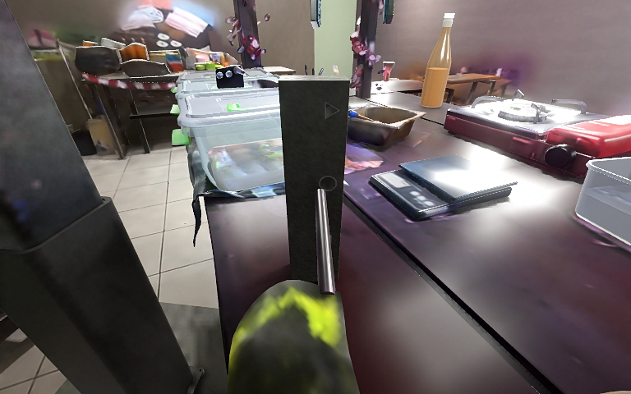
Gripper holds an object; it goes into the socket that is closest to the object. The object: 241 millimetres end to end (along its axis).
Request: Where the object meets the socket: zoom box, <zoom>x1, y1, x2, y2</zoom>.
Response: <zoom>290, 140, 390, 240</zoom>
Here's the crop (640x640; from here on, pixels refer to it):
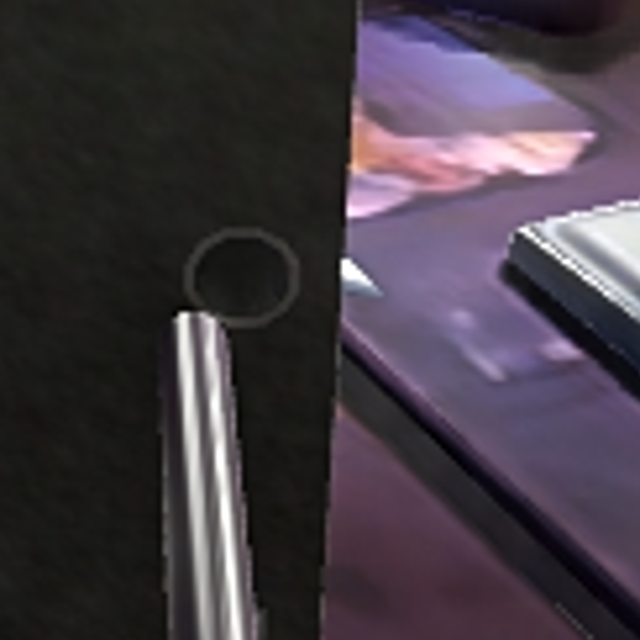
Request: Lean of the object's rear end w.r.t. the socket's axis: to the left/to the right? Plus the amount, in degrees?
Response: right, 1°
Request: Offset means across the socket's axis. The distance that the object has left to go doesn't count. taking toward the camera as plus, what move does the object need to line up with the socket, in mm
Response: -2.5 mm
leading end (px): (192, 341)
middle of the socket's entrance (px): (242, 278)
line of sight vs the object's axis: 31°
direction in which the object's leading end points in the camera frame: [-0.05, -0.52, 0.85]
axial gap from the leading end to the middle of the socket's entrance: 18.2 mm
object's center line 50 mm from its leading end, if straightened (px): (219, 619)
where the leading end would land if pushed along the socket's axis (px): (184, 267)
